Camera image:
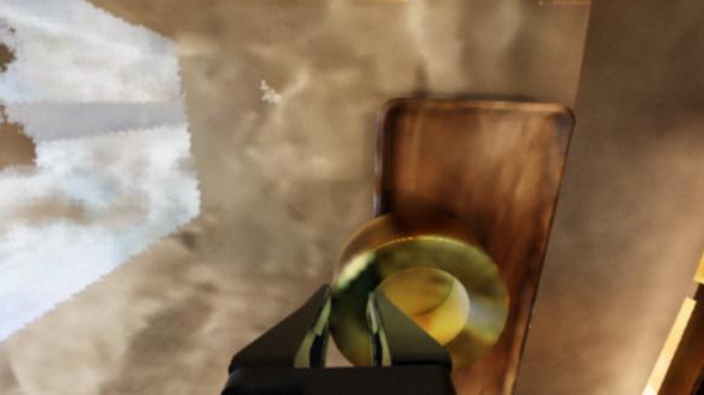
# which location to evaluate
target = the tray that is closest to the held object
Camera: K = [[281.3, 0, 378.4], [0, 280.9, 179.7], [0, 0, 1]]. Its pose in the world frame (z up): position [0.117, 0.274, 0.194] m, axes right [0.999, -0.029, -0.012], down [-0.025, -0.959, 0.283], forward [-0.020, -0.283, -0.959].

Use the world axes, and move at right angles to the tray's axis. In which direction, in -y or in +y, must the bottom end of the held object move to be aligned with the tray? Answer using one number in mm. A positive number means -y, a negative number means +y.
11.9

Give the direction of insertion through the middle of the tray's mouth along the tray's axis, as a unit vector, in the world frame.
[0.00, 0.00, -1.00]

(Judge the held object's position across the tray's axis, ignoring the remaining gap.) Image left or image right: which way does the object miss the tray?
Image left

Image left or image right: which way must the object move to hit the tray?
Image right

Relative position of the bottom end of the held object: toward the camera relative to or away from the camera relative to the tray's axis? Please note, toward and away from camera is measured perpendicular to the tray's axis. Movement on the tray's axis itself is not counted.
Toward

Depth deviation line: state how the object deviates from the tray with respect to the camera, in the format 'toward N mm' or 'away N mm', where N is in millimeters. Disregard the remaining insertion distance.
toward 19.6 mm

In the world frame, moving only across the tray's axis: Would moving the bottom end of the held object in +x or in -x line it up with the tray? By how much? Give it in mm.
+x, 32.2 mm

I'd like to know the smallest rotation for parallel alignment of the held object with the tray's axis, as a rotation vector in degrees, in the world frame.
[-1, -3, 0]

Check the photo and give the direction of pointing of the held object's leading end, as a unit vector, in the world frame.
[-0.06, 0.01, -1.00]
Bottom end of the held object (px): (410, 278)
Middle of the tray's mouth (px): (455, 285)
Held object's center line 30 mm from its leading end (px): (418, 312)
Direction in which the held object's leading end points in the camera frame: [-0.05, -0.29, 0.96]
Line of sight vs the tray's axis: 39°
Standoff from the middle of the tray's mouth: 7.7 mm
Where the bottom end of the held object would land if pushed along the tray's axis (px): (409, 271)
